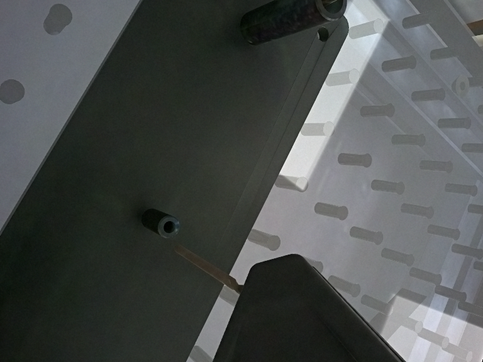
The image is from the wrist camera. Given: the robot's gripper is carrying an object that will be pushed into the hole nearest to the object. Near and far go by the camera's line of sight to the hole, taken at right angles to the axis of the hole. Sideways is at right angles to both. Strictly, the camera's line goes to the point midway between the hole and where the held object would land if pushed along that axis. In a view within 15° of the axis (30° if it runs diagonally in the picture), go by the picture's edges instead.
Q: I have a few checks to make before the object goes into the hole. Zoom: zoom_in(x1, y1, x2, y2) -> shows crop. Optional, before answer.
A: zoom_in(150, 190, 250, 290)
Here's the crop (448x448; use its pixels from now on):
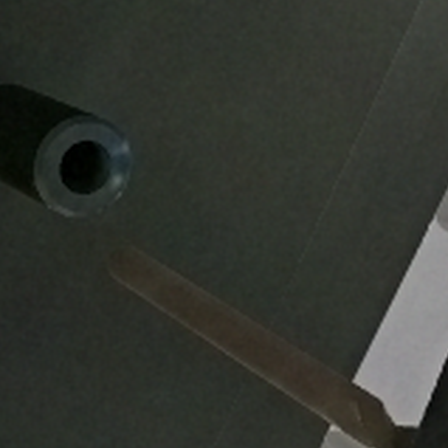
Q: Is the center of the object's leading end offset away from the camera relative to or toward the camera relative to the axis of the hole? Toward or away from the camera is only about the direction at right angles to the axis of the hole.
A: Away
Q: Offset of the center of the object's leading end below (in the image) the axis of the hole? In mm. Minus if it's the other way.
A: 4
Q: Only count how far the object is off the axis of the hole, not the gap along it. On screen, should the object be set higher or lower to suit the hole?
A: higher
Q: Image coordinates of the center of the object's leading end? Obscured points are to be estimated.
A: [123, 262]
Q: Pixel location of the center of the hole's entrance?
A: [85, 167]
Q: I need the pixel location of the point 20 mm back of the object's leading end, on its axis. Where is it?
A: [268, 355]
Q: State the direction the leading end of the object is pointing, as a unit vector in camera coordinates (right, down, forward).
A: [-0.51, -0.12, 0.85]
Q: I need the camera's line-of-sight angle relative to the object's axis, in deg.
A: 27.5
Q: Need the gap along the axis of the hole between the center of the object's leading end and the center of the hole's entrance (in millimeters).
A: 2
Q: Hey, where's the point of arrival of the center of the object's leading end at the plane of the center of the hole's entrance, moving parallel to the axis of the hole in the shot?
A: [113, 256]
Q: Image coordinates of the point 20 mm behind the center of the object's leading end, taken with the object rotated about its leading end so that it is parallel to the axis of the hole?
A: [268, 341]
